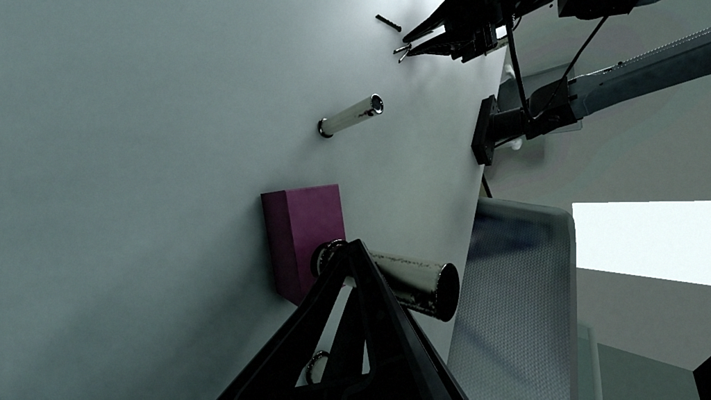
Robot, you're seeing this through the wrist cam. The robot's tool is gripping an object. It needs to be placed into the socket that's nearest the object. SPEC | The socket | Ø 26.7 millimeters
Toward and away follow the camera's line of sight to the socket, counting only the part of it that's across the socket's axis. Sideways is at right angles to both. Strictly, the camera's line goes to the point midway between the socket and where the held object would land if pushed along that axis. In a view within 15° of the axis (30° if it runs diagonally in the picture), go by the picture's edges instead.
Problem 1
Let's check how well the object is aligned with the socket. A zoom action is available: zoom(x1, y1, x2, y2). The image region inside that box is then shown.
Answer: zoom(190, 60, 480, 350)
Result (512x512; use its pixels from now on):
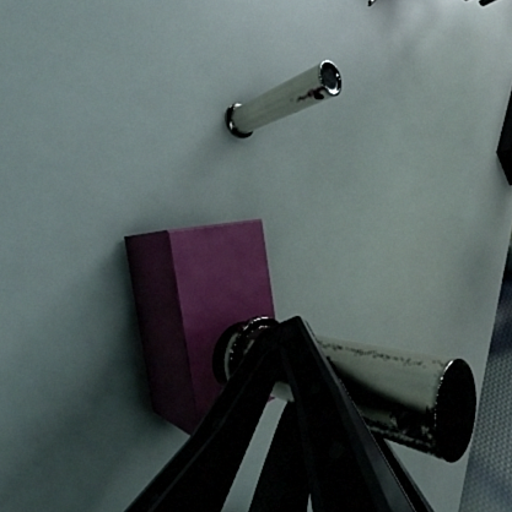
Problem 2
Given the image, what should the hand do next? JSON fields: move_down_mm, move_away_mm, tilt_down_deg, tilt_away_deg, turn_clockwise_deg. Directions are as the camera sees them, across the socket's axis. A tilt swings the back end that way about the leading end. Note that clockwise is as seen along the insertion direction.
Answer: {"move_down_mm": 1.4, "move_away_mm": 12.7, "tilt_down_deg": 0, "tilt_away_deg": 0, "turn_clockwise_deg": 0}
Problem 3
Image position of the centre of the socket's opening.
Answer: [242, 356]
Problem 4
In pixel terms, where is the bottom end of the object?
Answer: [256, 355]
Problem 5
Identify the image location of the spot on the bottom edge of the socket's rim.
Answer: [231, 391]
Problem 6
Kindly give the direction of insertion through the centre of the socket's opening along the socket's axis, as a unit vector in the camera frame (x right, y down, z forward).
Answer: [-0.70, 0.04, 0.72]
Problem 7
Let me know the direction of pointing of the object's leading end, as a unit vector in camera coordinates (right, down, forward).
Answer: [-0.69, 0.04, 0.72]
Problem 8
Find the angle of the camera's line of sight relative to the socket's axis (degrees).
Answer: 39
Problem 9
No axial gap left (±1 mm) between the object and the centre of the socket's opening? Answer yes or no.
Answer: No
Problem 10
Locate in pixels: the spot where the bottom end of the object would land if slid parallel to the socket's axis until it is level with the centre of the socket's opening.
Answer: [217, 345]
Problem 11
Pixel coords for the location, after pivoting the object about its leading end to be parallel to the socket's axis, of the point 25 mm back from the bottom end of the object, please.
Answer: [313, 371]
